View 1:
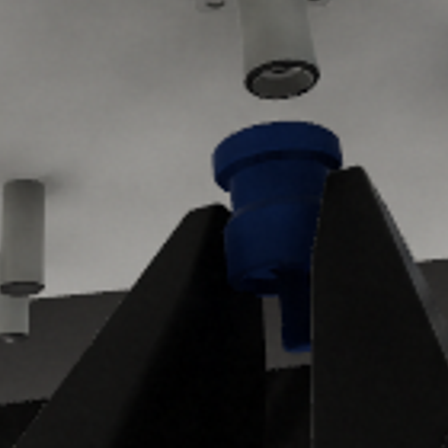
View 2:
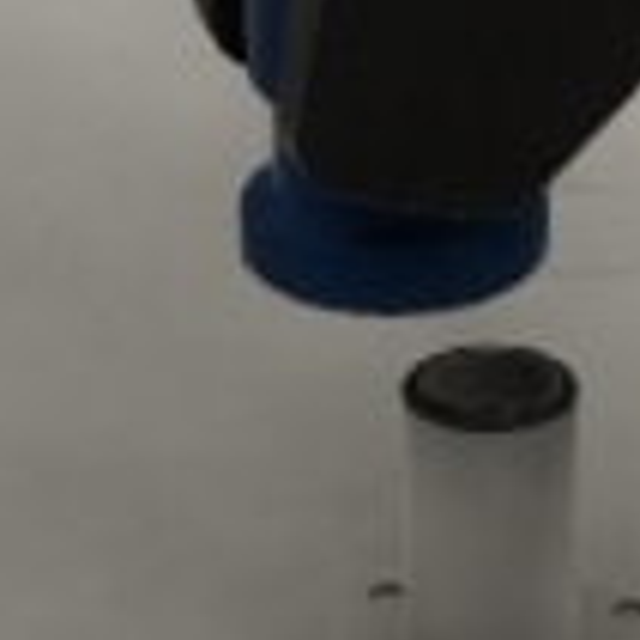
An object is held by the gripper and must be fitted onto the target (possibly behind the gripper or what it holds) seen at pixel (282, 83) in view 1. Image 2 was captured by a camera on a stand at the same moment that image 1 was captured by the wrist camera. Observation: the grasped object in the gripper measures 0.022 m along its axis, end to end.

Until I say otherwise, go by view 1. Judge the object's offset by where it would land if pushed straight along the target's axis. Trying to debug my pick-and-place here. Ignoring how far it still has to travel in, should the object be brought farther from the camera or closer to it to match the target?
Closer
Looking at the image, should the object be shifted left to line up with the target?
No
